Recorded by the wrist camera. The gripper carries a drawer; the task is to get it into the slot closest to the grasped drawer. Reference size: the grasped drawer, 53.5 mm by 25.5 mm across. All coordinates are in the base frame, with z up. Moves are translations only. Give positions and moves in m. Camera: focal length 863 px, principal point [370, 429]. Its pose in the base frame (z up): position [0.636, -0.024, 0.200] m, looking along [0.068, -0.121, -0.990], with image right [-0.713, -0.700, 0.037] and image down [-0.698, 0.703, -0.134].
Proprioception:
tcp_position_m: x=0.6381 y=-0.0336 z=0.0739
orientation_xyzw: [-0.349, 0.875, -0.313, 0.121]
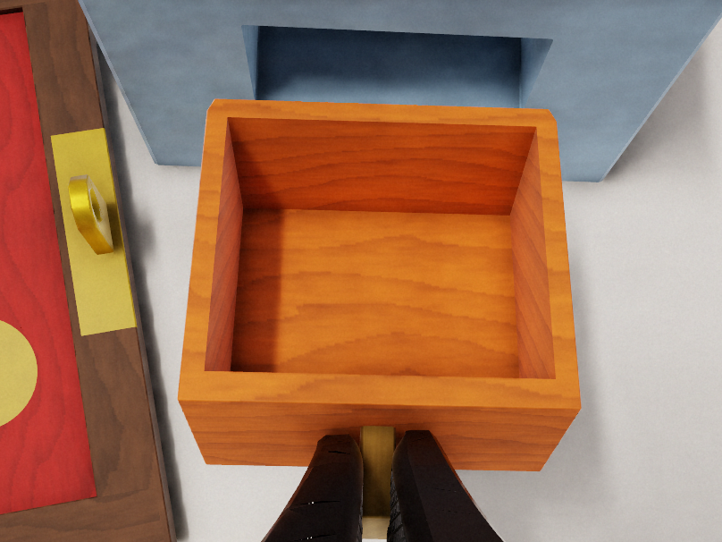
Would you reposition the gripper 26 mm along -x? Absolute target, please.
x=0.6121 y=-0.0336 z=0.0739
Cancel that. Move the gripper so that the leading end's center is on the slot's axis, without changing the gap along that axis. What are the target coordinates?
x=0.6360 y=-0.0356 z=0.0566
